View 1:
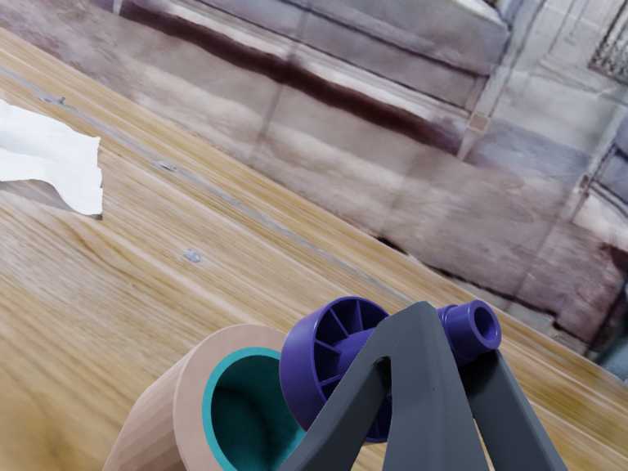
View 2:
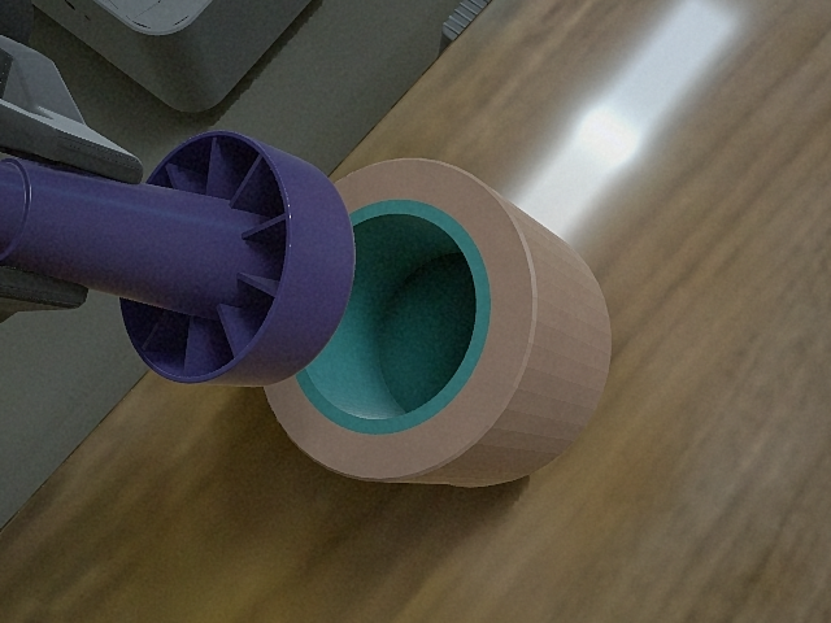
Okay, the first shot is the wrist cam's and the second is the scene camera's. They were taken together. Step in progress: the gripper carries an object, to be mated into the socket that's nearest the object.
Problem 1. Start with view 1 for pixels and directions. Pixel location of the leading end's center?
[329, 379]

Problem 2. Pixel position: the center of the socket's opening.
[268, 415]

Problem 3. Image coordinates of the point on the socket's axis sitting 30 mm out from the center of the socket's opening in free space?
[327, 382]

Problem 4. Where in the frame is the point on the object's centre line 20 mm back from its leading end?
[382, 360]

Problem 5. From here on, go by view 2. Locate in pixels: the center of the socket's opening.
[381, 314]

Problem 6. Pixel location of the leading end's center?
[275, 273]

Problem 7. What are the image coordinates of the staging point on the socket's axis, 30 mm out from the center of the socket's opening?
[280, 279]

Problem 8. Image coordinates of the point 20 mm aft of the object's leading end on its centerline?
[170, 248]

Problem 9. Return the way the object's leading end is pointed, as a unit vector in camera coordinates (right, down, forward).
[0.58, 0.13, 0.80]

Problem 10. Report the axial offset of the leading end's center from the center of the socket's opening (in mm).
32

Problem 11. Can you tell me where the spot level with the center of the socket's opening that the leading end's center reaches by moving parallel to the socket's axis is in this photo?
[382, 310]

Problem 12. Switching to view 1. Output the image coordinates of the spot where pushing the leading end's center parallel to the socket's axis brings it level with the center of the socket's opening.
[266, 414]

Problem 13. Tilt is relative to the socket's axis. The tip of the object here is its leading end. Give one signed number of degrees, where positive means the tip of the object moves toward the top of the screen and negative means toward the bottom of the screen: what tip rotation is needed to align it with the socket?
-7

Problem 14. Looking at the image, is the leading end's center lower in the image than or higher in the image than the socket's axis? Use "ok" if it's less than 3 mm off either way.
ok

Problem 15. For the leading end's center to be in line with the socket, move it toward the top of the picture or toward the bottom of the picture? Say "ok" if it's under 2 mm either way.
ok
